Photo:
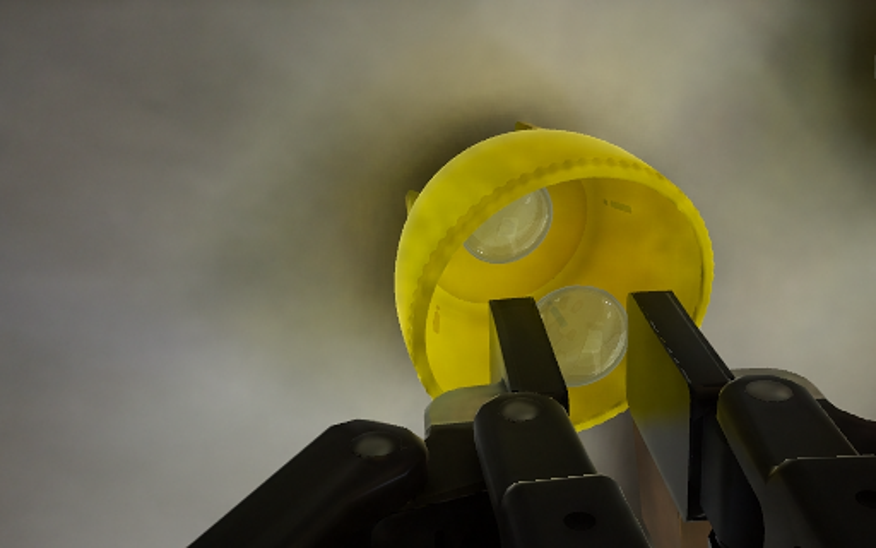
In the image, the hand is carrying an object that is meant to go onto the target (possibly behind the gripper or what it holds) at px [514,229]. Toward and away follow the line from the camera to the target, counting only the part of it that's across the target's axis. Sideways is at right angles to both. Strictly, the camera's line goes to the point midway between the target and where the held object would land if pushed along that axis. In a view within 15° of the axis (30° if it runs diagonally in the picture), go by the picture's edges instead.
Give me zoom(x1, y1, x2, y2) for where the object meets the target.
zoom(390, 180, 670, 460)
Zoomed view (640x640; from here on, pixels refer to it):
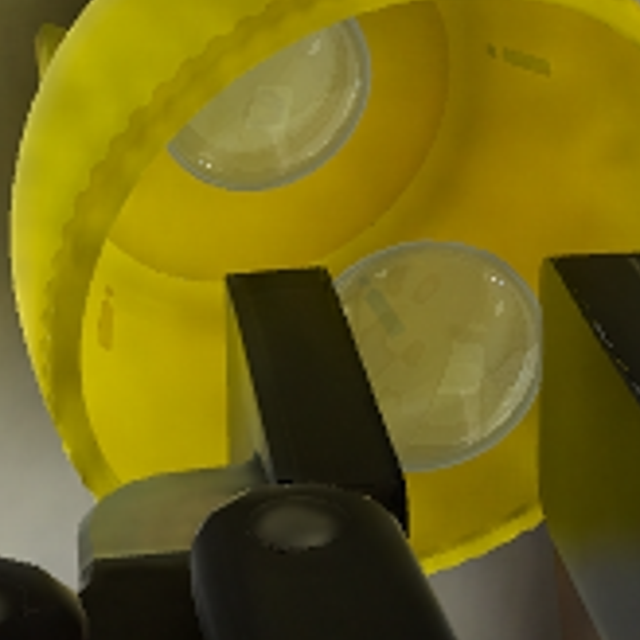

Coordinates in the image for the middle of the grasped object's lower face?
(414, 337)

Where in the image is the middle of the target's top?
(283, 113)

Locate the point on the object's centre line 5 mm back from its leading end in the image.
(427, 378)

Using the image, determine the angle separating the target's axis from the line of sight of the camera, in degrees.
35.5°

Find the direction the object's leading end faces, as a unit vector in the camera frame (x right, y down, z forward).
[-0.08, -0.56, 0.82]

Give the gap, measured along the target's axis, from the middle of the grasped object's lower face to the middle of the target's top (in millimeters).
31.1 mm

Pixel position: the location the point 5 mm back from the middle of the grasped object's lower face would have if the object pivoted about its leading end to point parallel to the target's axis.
(441, 373)

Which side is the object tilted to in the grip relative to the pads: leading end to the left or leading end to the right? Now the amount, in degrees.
Left, 0.4°

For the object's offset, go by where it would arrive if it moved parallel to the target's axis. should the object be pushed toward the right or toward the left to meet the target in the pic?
toward the right

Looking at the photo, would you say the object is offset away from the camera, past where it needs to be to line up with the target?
Yes
